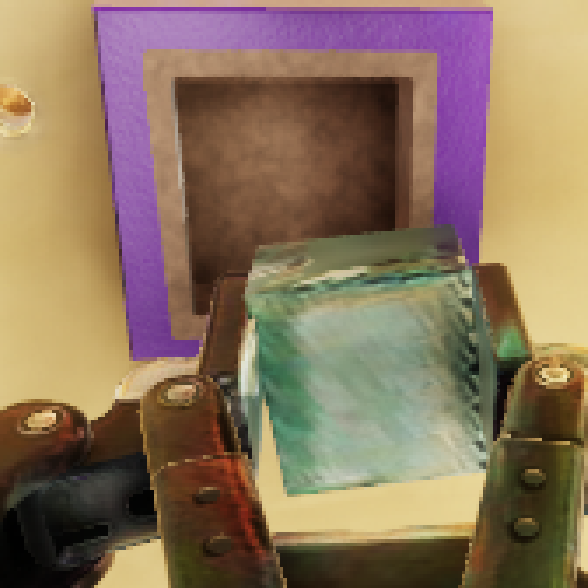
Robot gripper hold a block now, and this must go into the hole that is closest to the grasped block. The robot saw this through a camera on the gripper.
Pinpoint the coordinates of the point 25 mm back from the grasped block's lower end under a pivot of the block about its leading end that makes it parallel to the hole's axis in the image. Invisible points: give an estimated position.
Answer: (390, 387)
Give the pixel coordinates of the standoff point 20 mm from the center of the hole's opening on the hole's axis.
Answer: (308, 236)
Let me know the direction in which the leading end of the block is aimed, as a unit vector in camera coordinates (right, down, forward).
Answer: [-0.08, -0.42, 0.90]
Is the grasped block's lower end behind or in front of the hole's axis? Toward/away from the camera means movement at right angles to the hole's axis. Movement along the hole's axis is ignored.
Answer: behind
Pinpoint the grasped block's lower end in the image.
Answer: (369, 328)
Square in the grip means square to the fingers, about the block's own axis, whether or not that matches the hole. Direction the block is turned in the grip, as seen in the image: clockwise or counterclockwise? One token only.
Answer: counterclockwise
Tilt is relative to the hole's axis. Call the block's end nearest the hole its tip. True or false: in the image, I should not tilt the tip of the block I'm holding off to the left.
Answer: False
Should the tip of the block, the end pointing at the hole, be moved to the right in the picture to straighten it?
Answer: No
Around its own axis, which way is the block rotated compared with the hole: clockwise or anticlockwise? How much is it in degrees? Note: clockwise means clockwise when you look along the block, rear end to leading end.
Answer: anticlockwise, 8 deg
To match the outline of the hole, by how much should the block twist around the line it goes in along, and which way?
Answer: Clockwise, 8°.
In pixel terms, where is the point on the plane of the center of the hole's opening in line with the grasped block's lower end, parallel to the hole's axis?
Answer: (364, 314)
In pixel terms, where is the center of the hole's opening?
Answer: (298, 199)
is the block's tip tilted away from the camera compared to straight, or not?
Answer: yes
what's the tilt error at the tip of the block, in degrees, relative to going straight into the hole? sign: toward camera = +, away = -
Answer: -4°
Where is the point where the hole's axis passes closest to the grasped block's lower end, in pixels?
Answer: (301, 211)
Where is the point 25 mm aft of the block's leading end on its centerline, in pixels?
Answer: (371, 384)
